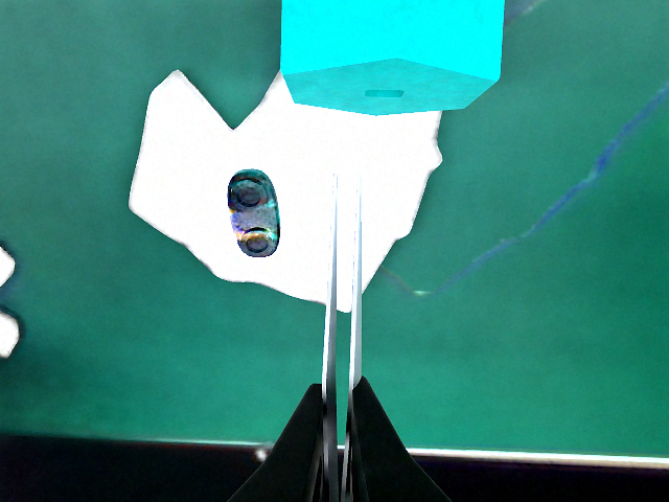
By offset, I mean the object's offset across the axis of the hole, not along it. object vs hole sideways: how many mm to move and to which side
7.1 mm, right
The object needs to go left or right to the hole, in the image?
Right
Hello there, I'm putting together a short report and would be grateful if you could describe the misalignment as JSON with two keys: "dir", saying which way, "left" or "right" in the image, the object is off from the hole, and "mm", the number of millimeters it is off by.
{"dir": "left", "mm": 7.1}
